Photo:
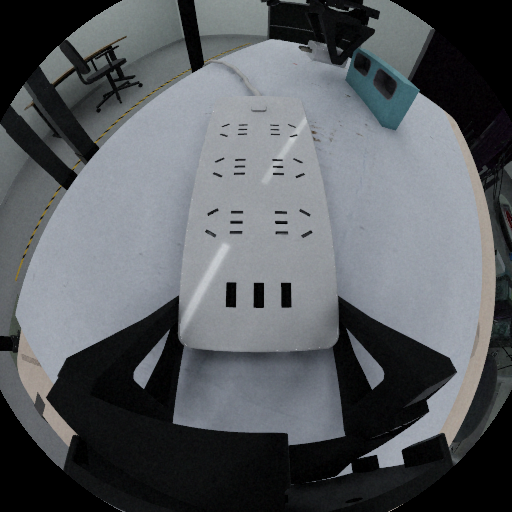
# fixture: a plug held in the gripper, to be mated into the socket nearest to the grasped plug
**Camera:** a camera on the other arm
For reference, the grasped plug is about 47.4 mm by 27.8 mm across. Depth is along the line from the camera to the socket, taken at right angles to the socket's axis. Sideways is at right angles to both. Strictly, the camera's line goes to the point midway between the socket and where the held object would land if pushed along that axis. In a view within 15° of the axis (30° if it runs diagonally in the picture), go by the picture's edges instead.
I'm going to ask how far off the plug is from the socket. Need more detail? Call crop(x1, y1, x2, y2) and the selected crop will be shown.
crop(280, 0, 400, 120)
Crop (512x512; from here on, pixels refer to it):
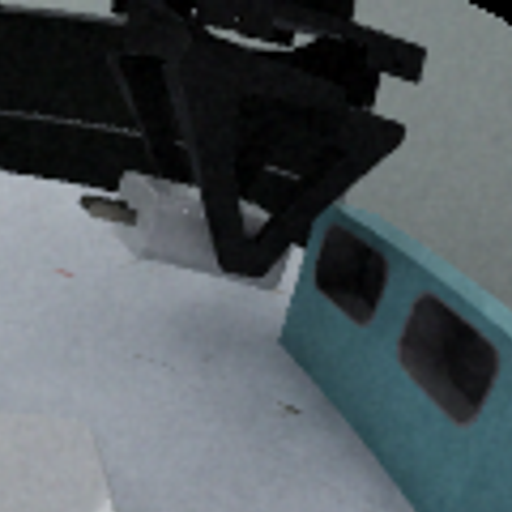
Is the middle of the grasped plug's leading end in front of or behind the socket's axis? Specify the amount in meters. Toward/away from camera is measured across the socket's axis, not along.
Can't tell exactly from this view: somewhere between 0.0050 m in front and 0.0080 m behind. A closer look or another angle would help.
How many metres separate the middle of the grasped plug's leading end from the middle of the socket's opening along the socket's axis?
0.0308 m
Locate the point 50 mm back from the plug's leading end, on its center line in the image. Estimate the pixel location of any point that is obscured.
[126, 211]
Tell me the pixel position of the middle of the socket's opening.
[348, 273]
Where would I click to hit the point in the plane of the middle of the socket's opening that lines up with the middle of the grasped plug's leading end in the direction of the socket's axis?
[341, 268]
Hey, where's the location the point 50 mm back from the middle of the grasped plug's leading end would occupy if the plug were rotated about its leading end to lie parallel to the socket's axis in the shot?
[125, 221]
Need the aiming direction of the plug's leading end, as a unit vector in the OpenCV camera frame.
[1.00, -0.01, 0.08]
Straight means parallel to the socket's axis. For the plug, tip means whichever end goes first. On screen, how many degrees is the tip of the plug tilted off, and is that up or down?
4°, down
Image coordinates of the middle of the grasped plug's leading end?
[264, 247]
